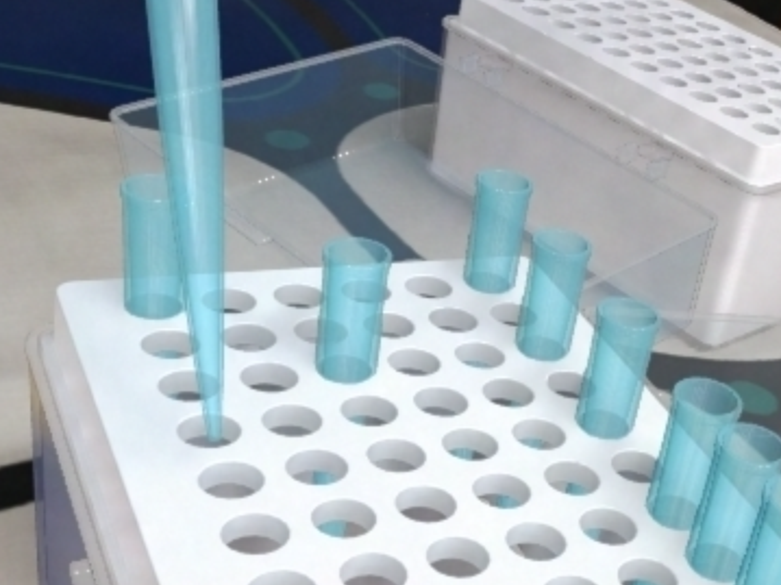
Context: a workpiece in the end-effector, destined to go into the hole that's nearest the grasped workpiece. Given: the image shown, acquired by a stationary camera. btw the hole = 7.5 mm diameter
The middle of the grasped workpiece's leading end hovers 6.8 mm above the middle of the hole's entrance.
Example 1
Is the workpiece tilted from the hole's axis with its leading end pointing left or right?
right
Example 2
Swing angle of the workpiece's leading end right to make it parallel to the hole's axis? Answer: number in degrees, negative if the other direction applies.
-7
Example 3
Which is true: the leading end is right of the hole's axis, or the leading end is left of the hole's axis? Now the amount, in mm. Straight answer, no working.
2.2 mm left
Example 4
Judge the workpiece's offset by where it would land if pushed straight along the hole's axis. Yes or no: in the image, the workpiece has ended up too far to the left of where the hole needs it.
Yes
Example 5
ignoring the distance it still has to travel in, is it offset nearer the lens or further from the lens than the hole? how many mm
nearer the lens, 1.1 mm
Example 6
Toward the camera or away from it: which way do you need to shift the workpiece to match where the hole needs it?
Away
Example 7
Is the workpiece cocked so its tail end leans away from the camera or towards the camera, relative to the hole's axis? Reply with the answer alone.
away
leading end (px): (214, 438)
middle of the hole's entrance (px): (231, 478)
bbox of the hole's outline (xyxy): [198, 459, 263, 497]
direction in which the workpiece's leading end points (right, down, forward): [-0.05, 0.96, 0.29]
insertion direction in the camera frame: [-0.24, 0.85, 0.47]
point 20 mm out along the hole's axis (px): (241, 341)
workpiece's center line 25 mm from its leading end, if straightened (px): (227, 254)
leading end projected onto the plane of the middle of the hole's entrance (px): (211, 483)
